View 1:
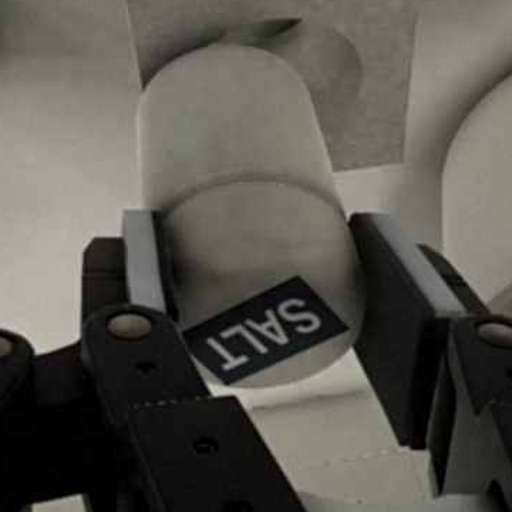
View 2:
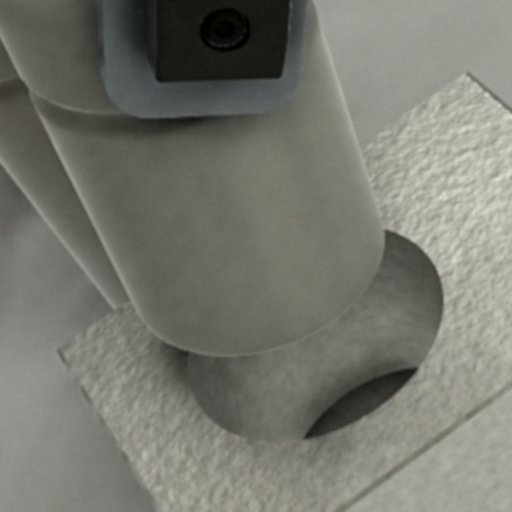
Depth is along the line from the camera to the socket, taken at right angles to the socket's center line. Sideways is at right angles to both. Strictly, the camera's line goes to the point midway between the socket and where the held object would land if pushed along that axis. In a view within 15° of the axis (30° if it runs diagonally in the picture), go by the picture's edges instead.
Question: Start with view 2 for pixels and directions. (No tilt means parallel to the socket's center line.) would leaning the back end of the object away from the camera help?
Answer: no
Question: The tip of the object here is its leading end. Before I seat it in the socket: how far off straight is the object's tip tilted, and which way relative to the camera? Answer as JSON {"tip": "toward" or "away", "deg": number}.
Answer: {"tip": "toward", "deg": 2}
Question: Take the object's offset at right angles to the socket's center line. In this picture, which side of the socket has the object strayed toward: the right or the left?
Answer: It has strayed toward the left.
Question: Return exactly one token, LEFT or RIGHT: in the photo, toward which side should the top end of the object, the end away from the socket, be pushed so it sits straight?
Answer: LEFT
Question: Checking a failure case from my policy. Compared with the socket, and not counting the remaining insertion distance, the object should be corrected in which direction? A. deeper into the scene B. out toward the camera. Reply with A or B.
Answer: B
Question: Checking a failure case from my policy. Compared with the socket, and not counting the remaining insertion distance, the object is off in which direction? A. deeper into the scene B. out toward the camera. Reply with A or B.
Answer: A
